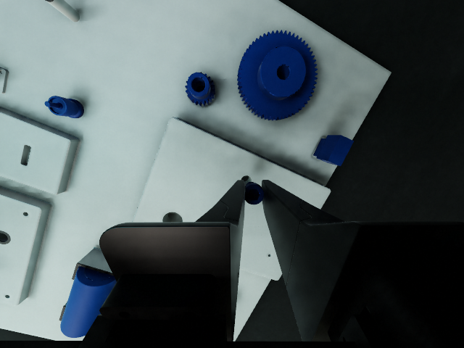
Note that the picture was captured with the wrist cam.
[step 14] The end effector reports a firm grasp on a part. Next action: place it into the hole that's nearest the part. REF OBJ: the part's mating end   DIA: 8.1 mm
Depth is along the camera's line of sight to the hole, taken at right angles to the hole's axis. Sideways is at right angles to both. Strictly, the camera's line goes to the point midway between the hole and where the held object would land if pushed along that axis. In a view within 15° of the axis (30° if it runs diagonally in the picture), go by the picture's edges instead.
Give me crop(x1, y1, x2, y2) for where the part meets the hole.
crop(200, 140, 300, 240)
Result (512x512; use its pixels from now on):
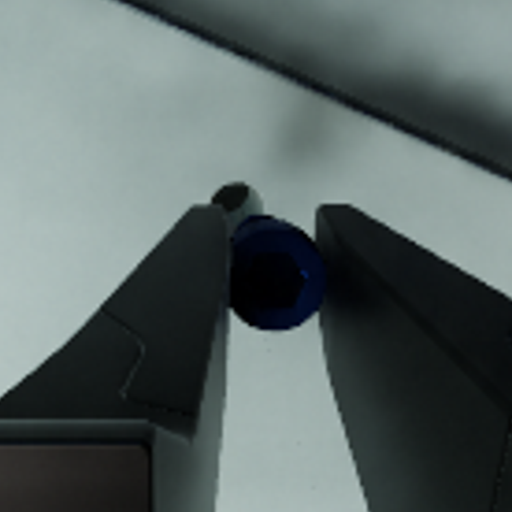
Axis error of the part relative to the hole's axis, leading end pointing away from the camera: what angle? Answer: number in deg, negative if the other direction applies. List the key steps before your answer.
If it were straight, the part would be seen about 20° from end-on
It's seen about 11° from end-on
Its back end leans 20 - 11 = 9° toward the camera, so its leading end points away from the camera
Final answer: 9
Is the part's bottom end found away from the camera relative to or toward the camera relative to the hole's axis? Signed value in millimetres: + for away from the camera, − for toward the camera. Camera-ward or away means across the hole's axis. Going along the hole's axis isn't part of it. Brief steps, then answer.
Leading end at [260, 239], hole at [236, 209]
Gap along the axis ≈ 12.7 mm
Pushed straight in, it lands at [246, 216]
Its miss has a component of 11.3 px away from the camera
Scale that way ≈ 5.74 px/mm
Offset = 11.3 / 5.74 = 2.0 mm
Final answer: 2.0
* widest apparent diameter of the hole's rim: 54 px
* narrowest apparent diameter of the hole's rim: 51 px
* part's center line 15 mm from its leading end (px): [267, 258]
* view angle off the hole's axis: 18 deg
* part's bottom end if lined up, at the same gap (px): [249, 231]
